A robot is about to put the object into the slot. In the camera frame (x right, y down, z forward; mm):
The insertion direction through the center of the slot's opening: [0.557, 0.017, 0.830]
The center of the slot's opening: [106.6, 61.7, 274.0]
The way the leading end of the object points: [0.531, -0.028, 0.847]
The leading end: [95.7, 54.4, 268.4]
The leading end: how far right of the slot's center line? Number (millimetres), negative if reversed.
-5.8

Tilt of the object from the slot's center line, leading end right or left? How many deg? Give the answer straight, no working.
2° left

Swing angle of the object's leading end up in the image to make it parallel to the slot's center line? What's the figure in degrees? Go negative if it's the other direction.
-3

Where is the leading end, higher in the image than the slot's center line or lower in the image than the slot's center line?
Higher
